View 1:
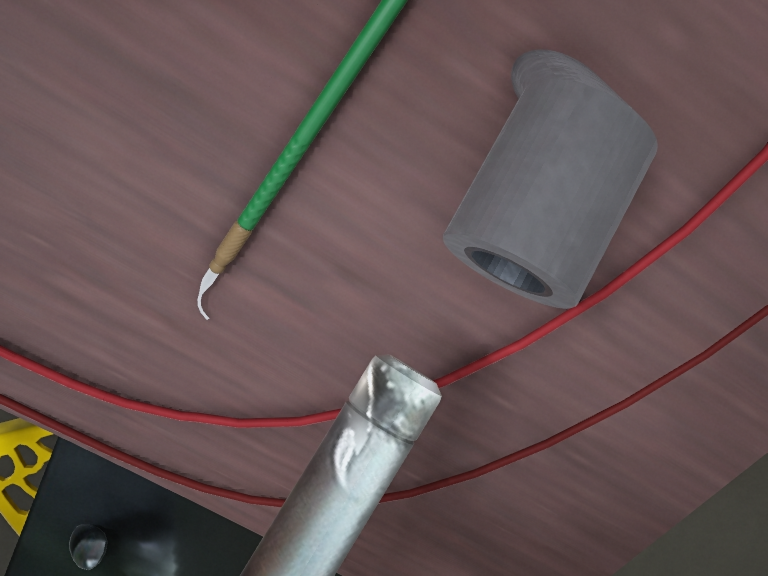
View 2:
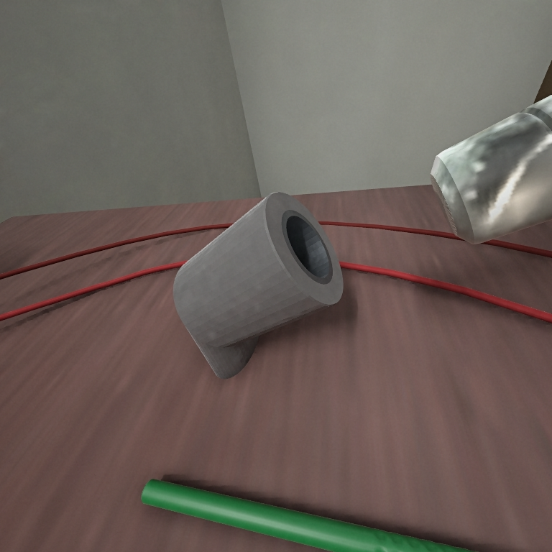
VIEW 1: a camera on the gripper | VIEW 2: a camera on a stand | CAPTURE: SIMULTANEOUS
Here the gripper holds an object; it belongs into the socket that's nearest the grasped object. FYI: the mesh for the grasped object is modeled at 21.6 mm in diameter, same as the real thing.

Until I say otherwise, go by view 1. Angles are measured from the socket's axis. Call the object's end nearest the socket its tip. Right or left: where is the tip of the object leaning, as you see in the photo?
right

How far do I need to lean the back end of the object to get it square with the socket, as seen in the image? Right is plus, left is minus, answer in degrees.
2.7°

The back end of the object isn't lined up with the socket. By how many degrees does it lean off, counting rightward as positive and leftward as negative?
-2.7°

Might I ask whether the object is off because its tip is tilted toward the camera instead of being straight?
Yes

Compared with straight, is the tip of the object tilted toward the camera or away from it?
The tip is tilted 5.4° toward the camera.

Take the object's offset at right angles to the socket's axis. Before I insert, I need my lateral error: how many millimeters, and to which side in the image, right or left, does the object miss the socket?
10.2 mm, left

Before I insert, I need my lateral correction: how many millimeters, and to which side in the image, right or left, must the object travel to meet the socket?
10.2 mm, right

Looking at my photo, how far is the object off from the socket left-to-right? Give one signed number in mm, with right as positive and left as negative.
-10.2 mm
